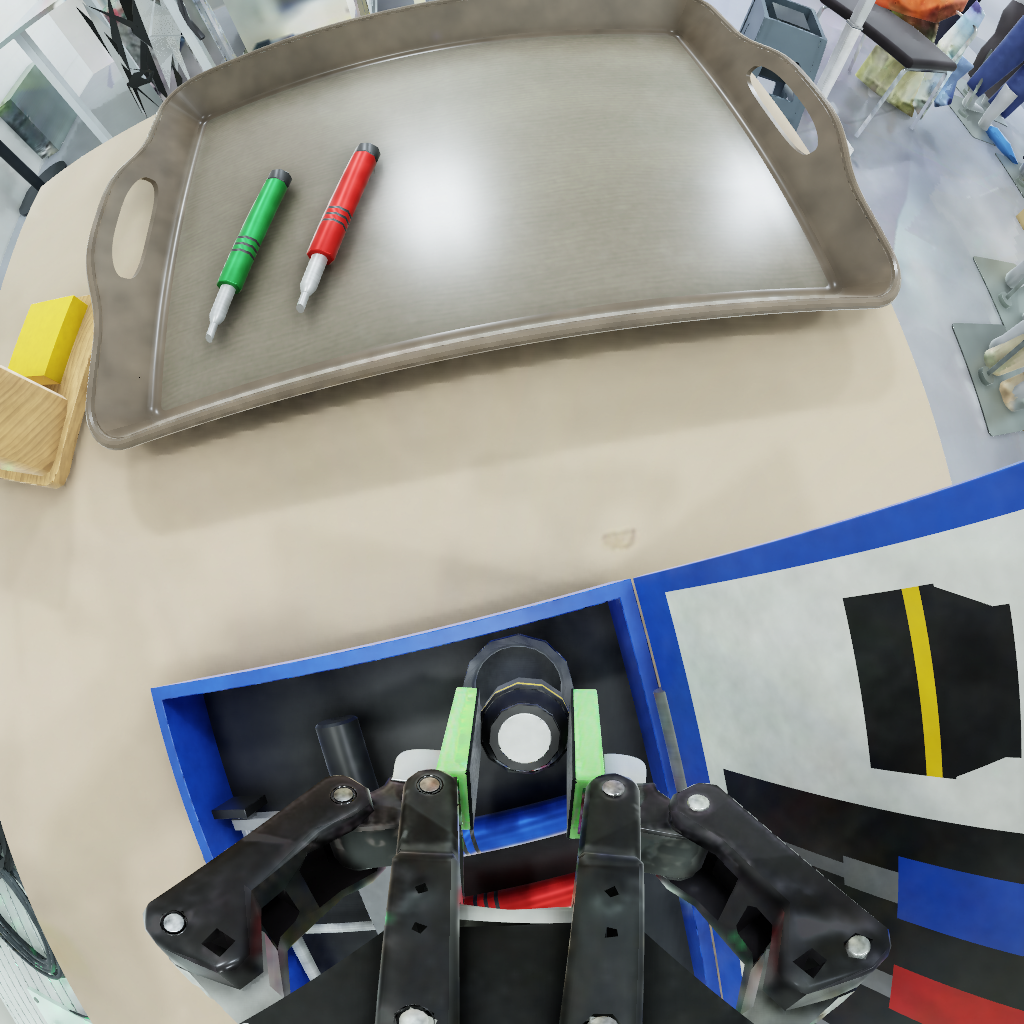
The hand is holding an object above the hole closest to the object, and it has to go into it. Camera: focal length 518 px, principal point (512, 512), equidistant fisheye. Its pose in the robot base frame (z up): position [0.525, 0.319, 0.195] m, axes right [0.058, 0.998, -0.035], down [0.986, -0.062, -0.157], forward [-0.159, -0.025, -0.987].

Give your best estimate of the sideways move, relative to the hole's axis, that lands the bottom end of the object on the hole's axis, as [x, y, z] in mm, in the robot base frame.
[-7.9, -2.6, 0.0]
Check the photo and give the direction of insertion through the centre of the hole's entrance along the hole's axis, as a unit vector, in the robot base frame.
[0.00, 0.00, -1.00]
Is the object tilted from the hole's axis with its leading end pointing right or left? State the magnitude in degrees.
right, 1°
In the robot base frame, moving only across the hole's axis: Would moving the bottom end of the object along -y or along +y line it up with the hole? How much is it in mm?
-y, 2.6 mm
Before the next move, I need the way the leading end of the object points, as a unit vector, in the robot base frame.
[0.01, 0.01, -1.00]
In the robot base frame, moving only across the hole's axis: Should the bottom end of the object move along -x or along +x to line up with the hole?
-x
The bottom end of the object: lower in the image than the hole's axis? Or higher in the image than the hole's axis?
lower
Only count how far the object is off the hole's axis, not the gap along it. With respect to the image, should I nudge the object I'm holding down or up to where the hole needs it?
up
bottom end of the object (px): (526, 719)
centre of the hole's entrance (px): (518, 689)
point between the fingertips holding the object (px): (525, 716)
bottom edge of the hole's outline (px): (517, 732)
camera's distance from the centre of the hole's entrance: 18.5 cm
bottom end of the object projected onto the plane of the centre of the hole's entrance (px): (526, 710)
